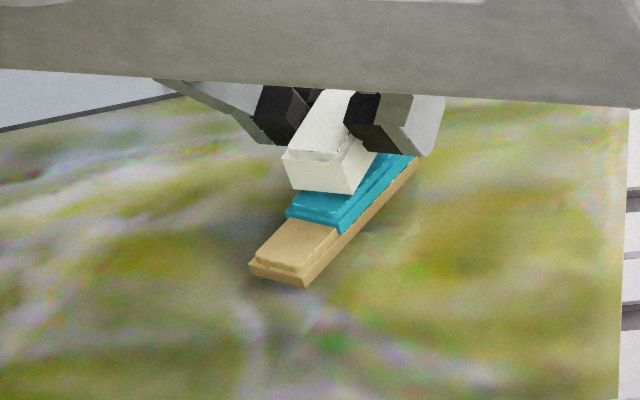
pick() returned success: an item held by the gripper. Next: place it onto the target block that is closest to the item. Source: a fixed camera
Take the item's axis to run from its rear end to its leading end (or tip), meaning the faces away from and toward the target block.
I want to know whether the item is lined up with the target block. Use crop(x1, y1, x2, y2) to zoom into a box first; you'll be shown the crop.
crop(260, 80, 500, 320)
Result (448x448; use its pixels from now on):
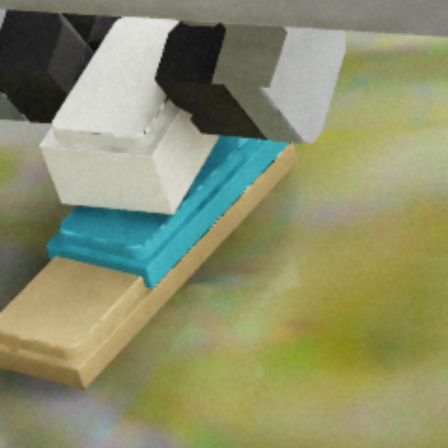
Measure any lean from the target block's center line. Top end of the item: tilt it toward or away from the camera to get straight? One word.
away
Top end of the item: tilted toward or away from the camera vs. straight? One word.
toward
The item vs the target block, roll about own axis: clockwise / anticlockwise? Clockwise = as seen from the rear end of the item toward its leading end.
anticlockwise
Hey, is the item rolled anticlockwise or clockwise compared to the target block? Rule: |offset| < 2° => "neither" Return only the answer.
anticlockwise
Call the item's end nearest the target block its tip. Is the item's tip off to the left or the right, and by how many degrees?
The right, 3°
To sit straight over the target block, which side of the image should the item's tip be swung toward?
Left
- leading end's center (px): [156, 144]
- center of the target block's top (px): [163, 169]
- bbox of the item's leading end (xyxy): [61, 78, 249, 215]
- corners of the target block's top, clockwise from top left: [185, 93], [273, 110], [141, 250], [51, 229]
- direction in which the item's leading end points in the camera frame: [0.28, 0.73, 0.62]
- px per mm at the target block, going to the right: 8.0
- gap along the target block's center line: 3.8 mm
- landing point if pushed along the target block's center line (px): [163, 169]
